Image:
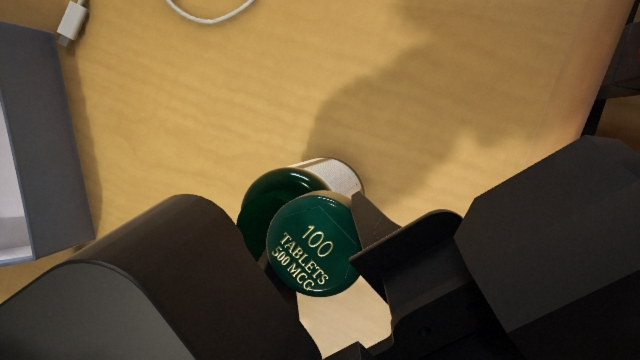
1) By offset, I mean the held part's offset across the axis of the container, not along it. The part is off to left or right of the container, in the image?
Right
